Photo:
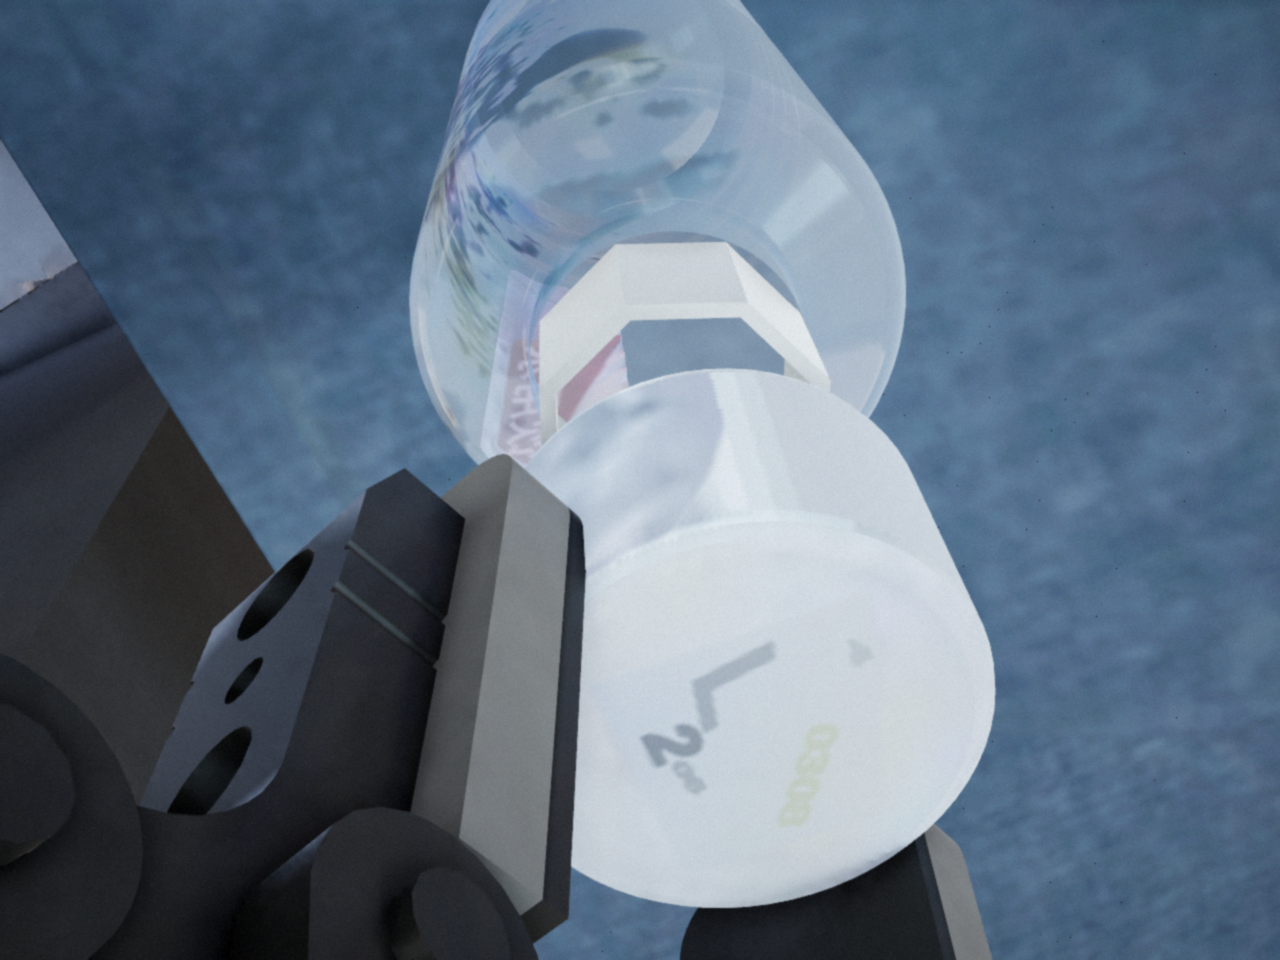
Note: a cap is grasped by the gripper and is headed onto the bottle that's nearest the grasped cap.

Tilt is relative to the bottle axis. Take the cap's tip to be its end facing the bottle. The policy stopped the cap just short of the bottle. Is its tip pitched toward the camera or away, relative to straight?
Its tip is pitched toward the camera.
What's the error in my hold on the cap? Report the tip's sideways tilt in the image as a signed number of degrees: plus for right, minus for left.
-2°
